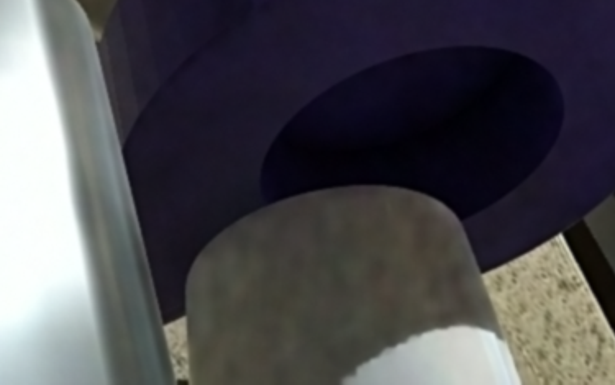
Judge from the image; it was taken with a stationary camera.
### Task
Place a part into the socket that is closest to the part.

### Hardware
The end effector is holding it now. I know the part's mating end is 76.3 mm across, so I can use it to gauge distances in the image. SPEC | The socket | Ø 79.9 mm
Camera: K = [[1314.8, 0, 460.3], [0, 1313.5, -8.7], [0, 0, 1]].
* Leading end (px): (325, 255)
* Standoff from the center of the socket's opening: 9 mm

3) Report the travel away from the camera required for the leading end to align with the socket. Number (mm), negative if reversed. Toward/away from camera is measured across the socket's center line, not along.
-18

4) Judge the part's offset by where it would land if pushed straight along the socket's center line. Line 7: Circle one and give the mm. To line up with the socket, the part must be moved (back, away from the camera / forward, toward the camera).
Forward, toward the camera, 18 mm
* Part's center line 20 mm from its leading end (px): (340, 325)
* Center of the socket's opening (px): (416, 152)
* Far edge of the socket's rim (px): (435, 230)
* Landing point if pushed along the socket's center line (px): (317, 226)

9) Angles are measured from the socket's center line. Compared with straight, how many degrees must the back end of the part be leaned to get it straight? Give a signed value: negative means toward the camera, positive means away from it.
-2°

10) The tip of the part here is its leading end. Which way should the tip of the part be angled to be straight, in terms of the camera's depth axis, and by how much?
Away from the camera, 2°
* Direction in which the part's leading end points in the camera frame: [-0.24, -0.76, 0.61]

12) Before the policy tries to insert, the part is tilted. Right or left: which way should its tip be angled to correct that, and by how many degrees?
Left, 4 degrees

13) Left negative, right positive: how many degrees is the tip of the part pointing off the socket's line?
4°
